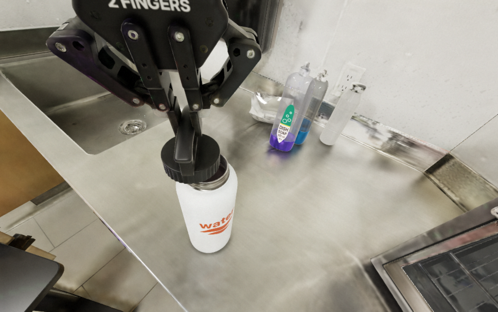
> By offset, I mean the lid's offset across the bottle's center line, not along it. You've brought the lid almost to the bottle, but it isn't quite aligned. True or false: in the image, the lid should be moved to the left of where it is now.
False

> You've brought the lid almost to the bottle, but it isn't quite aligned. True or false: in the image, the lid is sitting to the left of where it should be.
True

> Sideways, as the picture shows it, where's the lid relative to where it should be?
Too far left
